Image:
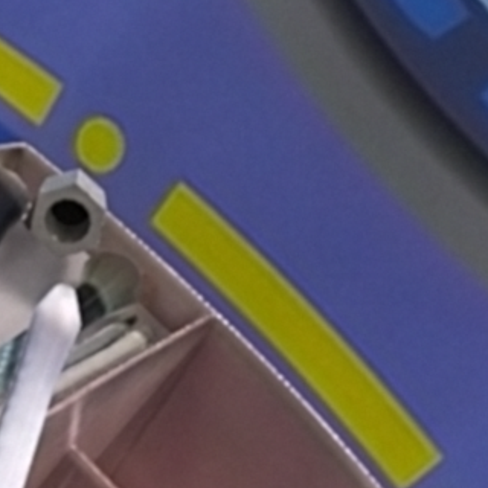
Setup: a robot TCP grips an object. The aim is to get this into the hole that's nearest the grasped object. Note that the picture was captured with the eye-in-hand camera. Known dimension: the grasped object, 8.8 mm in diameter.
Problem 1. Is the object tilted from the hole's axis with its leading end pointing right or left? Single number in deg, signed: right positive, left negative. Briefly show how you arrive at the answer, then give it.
Leading end at [64, 292]
30 mm back along its center line: [22, 415]
If it were straight, that would be at [56, 345]
The difference has a component of 30.9 px left
At about 6.63 px/mm, that's 30.9 / 6.63 = 4.7 mm
Its rear end leans asin(4.7 / 30) = 9° that way, so its leading end points right
So: 9
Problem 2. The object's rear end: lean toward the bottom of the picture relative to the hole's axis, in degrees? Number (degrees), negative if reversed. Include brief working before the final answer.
Leading end at [64, 292]
30 mm back along its center line: [22, 415]
If it were straight, that would be at [56, 345]
The difference has a component of 81.7 px toward the bottom of the picture
At about 6.14 px/mm, that's 81.7 / 6.14 = 13.3 mm
Its rear end leans asin(13.3 / 30) = 26° that way, so its leading end points toward the top of the picture
So: 26
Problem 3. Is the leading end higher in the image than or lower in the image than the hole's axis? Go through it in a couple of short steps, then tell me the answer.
Leading end at [64, 292], hole at [67, 221]
Gap along the axis ≈ 94.6 mm
Pushed straight in, it lands at [75, 213]
Its miss has a component of 8.2 px toward the top of the picture
Scale that way ≈ 3.2 px/mm
Offset = 8.2 / 3.2 = 2.6 mm
So: Higher
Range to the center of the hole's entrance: 23.0 cm
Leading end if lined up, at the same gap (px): [51, 304]
